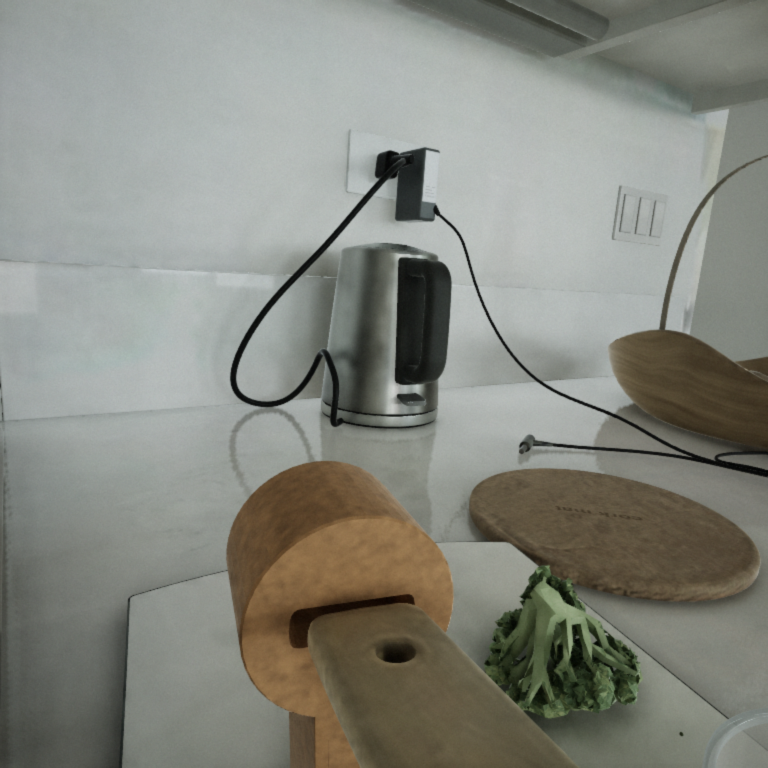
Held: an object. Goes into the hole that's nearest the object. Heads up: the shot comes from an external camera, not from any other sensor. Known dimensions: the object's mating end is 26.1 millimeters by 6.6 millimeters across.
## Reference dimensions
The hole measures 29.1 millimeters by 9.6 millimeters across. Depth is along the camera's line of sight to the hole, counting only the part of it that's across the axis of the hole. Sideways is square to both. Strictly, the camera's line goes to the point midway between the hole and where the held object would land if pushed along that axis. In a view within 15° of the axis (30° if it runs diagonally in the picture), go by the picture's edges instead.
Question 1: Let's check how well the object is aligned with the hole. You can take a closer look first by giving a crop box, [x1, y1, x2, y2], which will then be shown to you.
[180, 448, 500, 768]
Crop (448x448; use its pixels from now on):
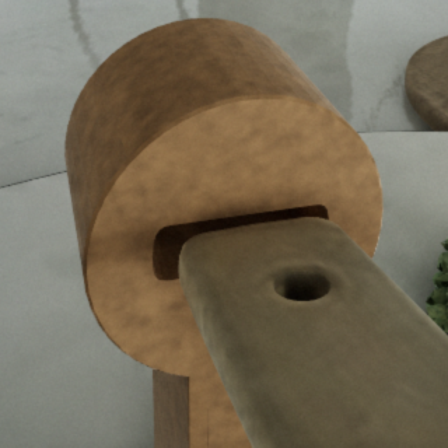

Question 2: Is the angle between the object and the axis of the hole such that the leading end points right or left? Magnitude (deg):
Left, 5 degrees

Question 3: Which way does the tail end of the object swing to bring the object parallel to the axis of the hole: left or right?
Left

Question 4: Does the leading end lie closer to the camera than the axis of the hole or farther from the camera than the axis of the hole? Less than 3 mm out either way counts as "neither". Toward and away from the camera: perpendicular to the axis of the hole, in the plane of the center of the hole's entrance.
neither

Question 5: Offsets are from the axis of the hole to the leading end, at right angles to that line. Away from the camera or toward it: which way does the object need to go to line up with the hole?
away

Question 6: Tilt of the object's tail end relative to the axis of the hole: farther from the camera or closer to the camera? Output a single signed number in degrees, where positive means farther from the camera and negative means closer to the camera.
-8
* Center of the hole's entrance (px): (243, 241)
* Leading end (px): (252, 240)
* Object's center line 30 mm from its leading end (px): (332, 353)
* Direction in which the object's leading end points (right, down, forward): [-0.35, -0.06, 0.93]
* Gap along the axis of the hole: 3.7 mm
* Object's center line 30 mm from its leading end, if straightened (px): (327, 389)
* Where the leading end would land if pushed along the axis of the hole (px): (245, 226)
